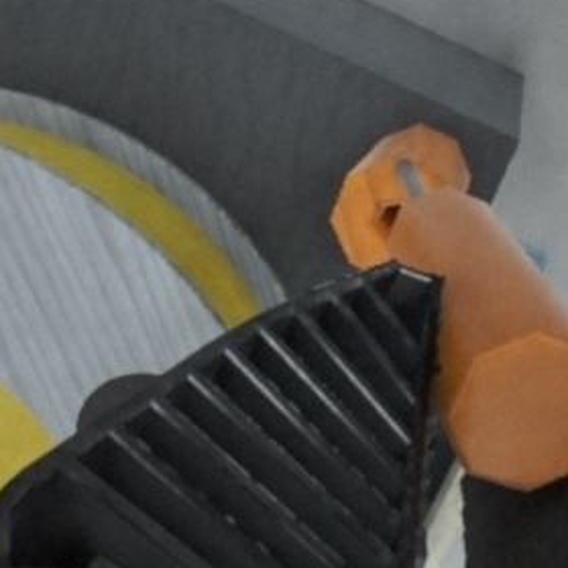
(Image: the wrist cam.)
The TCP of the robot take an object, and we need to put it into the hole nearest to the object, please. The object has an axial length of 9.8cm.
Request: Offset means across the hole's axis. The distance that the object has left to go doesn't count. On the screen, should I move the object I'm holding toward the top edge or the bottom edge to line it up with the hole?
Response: bottom

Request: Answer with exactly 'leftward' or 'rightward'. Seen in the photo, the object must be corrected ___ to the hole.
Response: leftward

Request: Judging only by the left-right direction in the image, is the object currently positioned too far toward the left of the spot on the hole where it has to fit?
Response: No

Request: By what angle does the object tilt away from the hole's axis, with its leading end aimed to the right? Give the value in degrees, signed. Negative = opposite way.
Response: -14

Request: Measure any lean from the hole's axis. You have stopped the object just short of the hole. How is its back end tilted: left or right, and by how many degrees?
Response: Right, 14°

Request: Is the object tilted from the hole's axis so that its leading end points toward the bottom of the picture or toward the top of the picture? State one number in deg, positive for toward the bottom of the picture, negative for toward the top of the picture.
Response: -1
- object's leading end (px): (403, 166)
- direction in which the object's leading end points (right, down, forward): [-0.18, -0.40, 0.90]
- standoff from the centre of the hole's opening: 2.8 mm
